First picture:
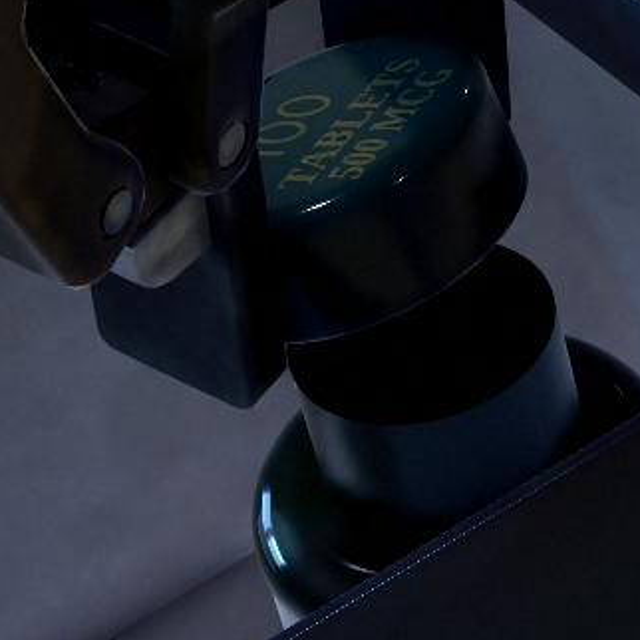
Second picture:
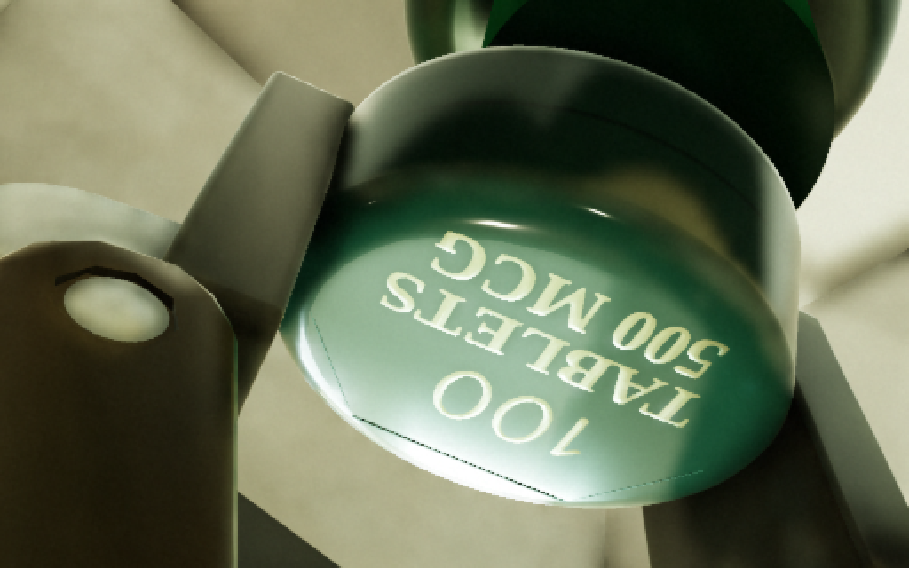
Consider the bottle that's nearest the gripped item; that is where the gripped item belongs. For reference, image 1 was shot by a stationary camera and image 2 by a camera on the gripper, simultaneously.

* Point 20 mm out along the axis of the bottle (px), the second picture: [647, 273]
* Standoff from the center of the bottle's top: 8 mm
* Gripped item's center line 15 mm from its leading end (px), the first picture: [315, 131]
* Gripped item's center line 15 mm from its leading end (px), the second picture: [516, 377]
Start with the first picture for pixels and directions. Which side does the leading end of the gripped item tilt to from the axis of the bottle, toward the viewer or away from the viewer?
Toward
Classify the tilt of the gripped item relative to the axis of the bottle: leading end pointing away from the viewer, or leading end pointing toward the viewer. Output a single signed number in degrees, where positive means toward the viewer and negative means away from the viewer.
+12
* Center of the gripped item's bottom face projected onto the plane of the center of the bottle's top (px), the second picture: [560, 185]
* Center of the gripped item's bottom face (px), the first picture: [368, 239]
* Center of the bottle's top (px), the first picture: [420, 328]
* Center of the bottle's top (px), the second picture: [645, 132]
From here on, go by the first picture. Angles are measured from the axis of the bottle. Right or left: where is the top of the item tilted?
left
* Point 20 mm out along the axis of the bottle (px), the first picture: [383, 194]
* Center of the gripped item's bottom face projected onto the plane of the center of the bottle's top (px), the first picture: [382, 288]
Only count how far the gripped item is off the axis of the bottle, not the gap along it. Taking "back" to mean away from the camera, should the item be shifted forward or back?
forward
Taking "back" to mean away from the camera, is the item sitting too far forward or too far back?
too far back
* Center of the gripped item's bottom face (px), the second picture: [555, 233]
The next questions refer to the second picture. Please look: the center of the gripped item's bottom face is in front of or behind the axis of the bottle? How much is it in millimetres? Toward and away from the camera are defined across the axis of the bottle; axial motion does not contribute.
Behind, 6 mm
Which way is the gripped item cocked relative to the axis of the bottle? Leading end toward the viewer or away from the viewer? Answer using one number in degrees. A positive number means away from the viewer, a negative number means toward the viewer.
-13
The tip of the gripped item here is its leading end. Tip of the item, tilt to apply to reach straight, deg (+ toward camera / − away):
-13°
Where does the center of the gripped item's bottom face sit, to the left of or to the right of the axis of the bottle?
Left
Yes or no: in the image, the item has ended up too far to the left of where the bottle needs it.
Yes
